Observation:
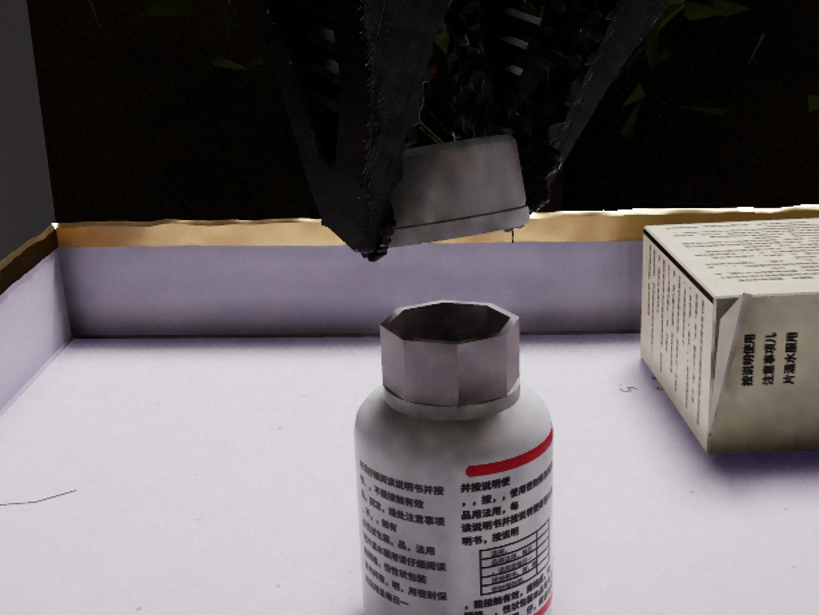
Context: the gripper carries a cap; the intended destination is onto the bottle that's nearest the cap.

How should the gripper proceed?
Swing the cap's upper end 7° to the right and 12° toward the viewer, pivoting on its lower end. Then guide it straight on.
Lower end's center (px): (443,235)
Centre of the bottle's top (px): (449,320)
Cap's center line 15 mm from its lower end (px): (430,149)
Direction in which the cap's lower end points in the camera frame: [0.16, 0.98, 0.07]
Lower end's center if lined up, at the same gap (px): (447,235)
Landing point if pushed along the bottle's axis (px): (446,320)
